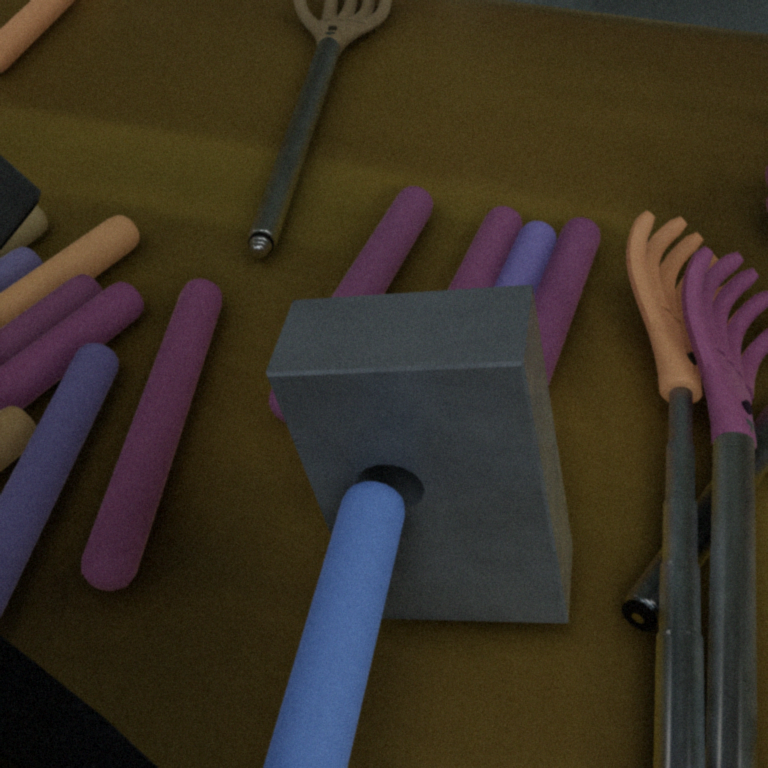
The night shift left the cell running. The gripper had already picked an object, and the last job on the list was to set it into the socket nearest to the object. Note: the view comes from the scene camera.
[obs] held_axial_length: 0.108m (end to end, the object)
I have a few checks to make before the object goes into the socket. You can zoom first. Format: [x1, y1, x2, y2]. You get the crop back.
[230, 410, 530, 710]
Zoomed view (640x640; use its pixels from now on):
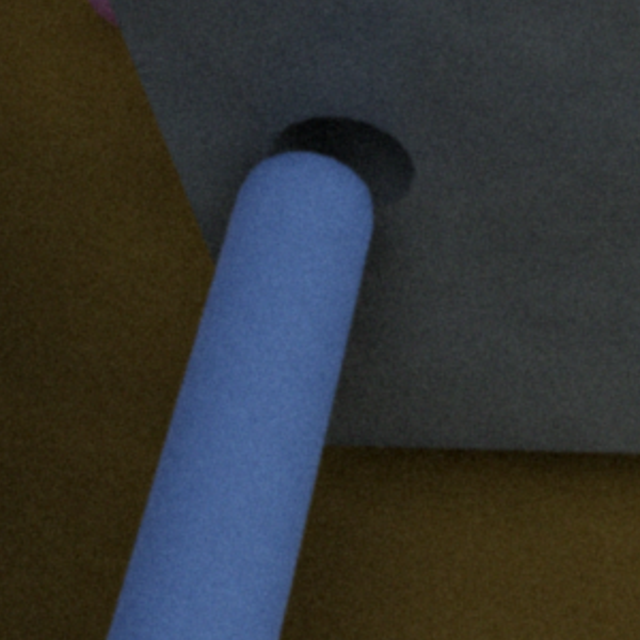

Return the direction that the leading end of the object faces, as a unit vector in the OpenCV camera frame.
[0.19, -0.68, 0.71]

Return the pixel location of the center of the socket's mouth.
(342, 164)

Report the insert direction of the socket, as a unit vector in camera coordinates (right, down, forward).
[0.18, -0.69, 0.70]

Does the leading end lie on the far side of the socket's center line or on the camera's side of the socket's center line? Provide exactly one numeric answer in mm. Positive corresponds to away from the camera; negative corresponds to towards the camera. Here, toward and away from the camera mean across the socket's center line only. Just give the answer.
1

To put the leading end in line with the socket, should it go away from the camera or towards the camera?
Towards

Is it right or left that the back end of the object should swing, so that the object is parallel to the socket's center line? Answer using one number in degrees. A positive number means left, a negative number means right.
-1

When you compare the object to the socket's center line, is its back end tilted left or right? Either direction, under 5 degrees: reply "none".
none

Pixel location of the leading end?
(310, 188)

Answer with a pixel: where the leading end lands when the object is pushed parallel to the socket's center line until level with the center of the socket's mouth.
(315, 167)
